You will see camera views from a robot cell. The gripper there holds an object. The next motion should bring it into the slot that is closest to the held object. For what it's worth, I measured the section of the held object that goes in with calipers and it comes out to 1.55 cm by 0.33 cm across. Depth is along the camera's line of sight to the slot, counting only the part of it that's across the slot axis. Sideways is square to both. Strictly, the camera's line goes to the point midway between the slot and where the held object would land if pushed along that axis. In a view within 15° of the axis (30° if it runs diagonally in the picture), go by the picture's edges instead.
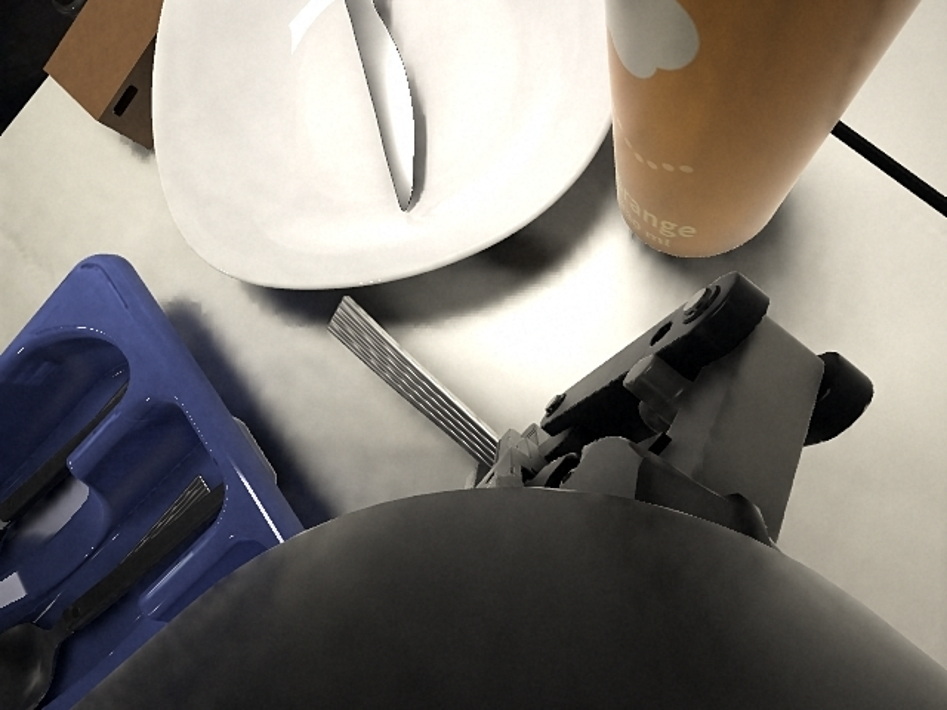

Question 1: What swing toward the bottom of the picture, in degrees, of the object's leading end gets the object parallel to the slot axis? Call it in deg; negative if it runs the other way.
0

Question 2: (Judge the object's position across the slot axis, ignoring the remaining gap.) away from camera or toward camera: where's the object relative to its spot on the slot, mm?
toward camera, 6.8 mm

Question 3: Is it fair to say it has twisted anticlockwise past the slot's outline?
Yes

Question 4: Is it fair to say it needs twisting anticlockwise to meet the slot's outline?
No

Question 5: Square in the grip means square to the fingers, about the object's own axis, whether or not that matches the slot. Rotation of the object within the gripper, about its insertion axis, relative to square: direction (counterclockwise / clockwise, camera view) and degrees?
counterclockwise, 12°

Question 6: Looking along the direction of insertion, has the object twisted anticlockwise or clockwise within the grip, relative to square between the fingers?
anticlockwise

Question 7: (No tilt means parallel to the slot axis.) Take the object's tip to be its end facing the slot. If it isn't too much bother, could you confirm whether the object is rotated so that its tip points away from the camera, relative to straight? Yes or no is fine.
Yes

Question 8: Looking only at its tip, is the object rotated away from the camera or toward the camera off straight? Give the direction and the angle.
Away from the camera, 3°

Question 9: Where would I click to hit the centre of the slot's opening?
[125, 100]

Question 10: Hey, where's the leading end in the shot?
[336, 311]

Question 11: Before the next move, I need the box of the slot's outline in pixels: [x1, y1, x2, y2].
[111, 83, 139, 117]

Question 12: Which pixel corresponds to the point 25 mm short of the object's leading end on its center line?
[377, 349]

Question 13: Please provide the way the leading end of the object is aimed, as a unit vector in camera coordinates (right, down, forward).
[-0.71, -0.60, 0.36]

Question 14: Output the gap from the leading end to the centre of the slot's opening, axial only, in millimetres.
177.6

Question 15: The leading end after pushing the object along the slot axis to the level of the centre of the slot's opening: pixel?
[106, 97]
